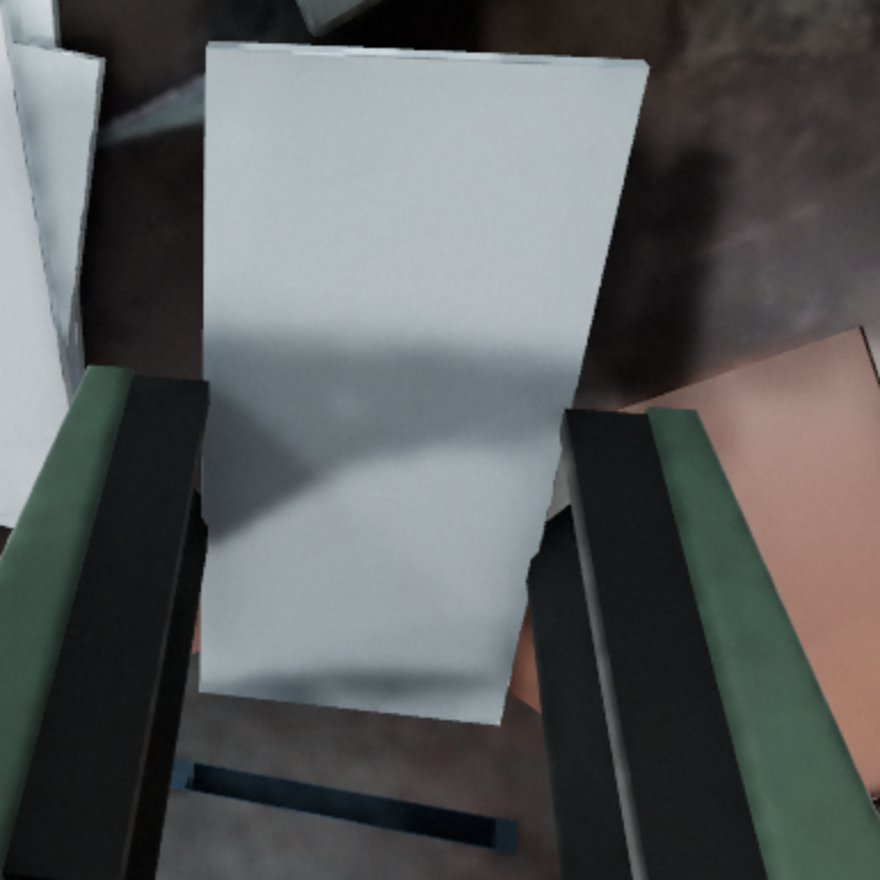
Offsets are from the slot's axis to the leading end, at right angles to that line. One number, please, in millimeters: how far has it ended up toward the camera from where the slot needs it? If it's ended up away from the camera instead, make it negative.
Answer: -2.3 mm
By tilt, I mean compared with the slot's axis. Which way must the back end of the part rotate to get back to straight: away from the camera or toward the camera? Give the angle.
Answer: Away from the camera, 8°
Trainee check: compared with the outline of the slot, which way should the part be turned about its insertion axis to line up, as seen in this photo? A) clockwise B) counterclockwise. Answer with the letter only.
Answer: A
